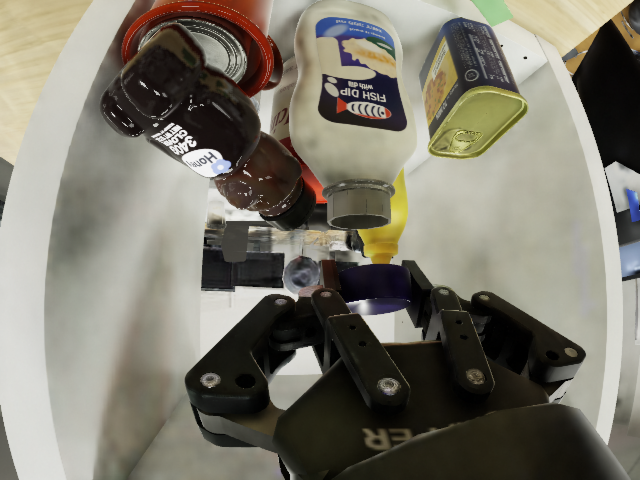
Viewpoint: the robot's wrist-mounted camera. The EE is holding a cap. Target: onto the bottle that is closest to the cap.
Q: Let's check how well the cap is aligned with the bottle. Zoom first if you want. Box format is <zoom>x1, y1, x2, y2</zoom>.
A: <zoom>290, 190, 450, 350</zoom>
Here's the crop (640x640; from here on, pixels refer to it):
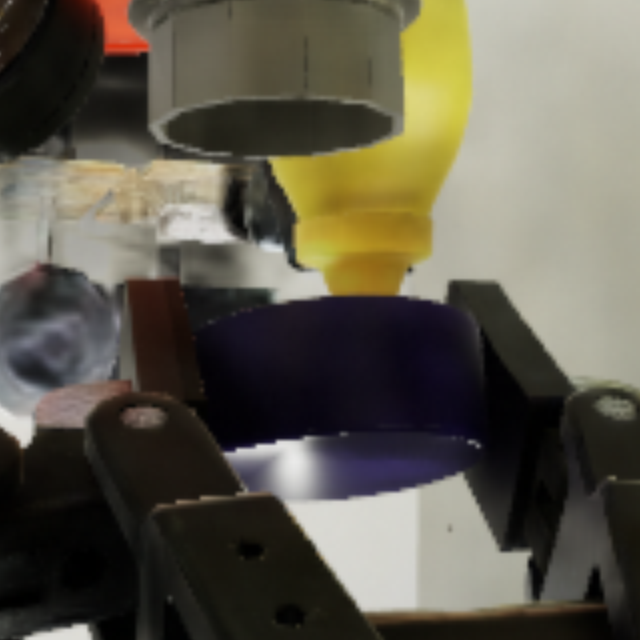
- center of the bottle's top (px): (278, 130)
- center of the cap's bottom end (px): (325, 346)
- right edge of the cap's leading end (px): (479, 336)
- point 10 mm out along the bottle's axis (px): (279, 202)
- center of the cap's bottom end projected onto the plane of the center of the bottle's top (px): (321, 129)
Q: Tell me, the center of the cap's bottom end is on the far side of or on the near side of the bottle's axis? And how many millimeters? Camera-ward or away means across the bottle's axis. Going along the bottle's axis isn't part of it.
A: Can't tell exactly from this view: somewhere between 6.0 mm to the near side and 4.0 mm to the far side. I'd look again from closer, or from another side.
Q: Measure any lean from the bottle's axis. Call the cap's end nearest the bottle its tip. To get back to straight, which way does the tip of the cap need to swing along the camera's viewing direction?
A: Toward the camera
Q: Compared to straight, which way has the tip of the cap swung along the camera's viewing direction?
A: Away from the camera
